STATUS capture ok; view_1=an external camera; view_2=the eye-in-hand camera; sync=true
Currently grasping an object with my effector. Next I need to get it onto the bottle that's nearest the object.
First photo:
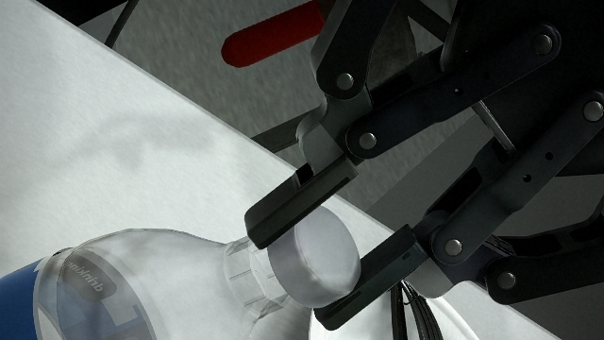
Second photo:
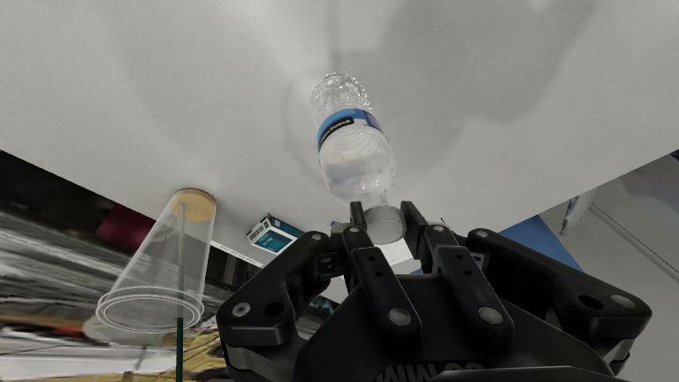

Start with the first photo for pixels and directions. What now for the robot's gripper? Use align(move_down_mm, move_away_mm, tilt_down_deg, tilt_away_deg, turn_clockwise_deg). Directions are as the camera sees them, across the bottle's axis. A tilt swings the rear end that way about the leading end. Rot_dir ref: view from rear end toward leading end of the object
align(-1.9, -4.0, 4, 8, 0)
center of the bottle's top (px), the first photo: [271, 269]
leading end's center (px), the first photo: [299, 263]
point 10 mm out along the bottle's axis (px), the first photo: [298, 257]
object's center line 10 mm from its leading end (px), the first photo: [324, 250]
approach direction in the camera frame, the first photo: [-0.82, 0.37, 0.43]
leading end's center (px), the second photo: [381, 218]
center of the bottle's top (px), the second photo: [373, 213]
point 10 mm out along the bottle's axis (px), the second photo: [376, 224]
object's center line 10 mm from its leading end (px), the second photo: [383, 231]
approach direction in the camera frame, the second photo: [-0.14, -0.67, 0.73]
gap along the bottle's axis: 7.5 mm
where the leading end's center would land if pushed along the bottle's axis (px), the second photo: [378, 209]
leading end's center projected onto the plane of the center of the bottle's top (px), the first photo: [279, 272]

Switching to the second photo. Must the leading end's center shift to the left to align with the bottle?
yes

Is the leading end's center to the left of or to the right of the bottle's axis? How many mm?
right, 4.0 mm
